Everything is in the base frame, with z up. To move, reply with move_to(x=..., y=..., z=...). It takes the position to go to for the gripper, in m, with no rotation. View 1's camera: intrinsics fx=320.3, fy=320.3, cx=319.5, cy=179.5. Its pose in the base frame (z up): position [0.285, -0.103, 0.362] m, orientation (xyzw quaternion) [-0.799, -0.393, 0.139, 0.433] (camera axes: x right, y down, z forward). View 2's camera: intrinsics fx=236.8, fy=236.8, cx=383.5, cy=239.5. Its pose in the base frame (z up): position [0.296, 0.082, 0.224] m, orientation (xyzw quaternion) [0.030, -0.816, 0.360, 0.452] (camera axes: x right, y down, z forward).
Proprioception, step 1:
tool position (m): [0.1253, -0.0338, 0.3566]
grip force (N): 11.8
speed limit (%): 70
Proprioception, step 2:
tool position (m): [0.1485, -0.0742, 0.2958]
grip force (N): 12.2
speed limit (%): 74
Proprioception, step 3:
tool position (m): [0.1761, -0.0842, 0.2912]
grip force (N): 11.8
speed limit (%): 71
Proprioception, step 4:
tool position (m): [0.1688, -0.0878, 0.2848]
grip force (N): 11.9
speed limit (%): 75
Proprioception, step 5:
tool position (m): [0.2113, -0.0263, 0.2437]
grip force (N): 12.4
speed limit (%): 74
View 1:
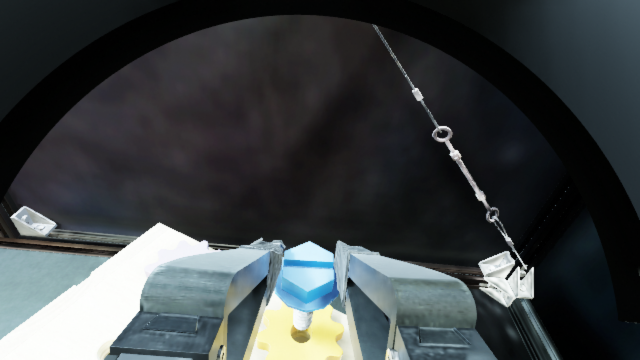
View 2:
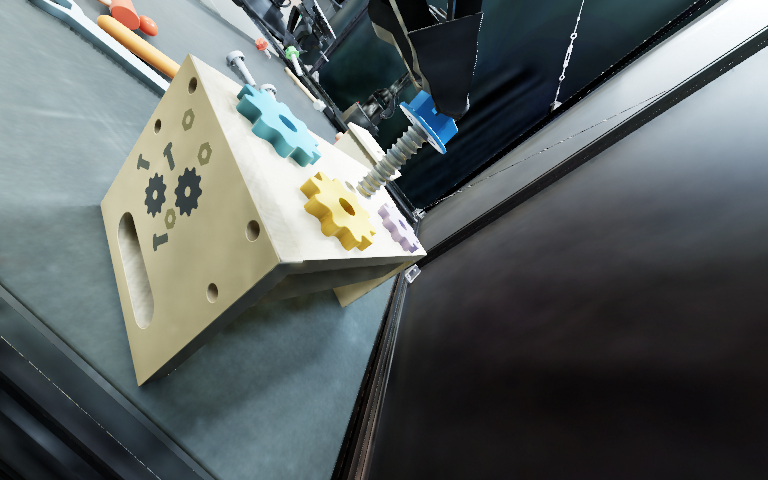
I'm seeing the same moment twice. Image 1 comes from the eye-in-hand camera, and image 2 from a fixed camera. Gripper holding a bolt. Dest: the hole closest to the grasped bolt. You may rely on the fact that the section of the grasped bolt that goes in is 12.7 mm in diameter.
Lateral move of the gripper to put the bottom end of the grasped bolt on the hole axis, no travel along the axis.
move_to(x=0.2117, y=-0.0261, z=0.2437)
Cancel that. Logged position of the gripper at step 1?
[0.1253, -0.0338, 0.3566]
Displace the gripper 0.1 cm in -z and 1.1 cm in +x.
move_to(x=0.2223, y=-0.0263, z=0.2427)
